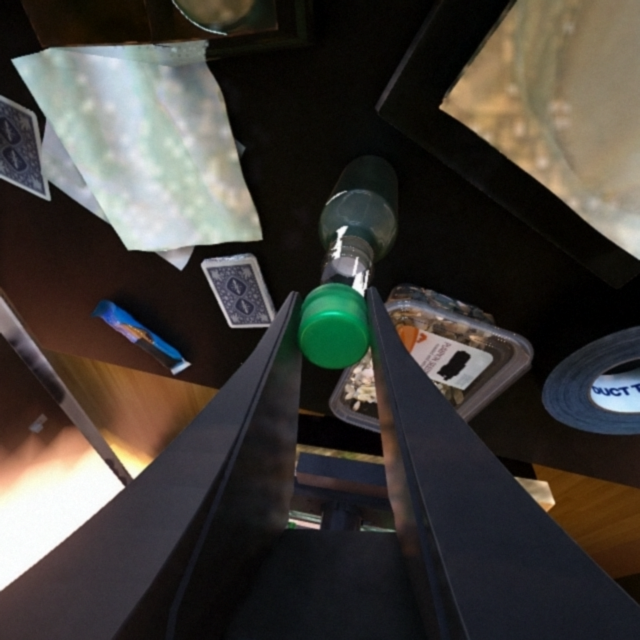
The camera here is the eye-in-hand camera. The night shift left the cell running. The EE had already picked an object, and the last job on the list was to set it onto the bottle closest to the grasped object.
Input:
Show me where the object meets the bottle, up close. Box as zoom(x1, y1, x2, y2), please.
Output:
zoom(260, 260, 410, 410)
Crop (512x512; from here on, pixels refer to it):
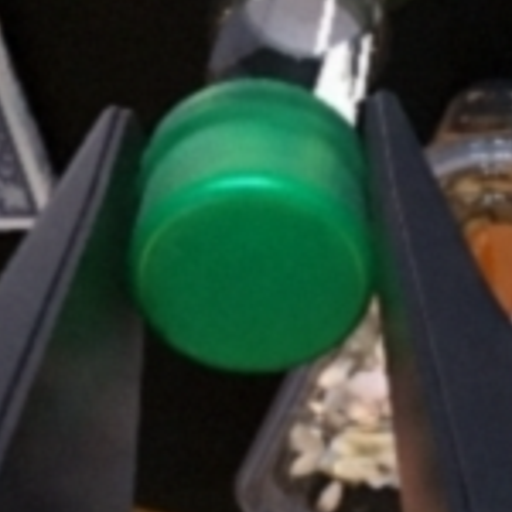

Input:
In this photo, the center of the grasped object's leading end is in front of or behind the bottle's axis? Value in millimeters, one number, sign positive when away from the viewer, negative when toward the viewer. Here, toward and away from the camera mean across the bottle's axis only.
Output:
-2.2

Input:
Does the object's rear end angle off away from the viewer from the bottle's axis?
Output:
No

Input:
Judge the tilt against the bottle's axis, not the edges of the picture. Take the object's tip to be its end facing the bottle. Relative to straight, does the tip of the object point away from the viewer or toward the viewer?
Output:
away

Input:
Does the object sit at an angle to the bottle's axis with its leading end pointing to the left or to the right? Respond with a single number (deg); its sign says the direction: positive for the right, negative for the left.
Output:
-6

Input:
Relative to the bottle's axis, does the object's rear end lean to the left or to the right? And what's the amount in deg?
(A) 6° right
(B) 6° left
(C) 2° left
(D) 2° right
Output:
A
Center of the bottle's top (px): x=279, y=108
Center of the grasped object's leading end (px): x=255, y=178
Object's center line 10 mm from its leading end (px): x=253, y=229
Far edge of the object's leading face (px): x=235, y=266
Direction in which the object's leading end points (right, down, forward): [0.07, -0.56, 0.83]
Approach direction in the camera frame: [0.19, -0.62, 0.76]
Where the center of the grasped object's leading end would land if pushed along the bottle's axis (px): x=277, y=93
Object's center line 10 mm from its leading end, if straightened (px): x=241, y=235
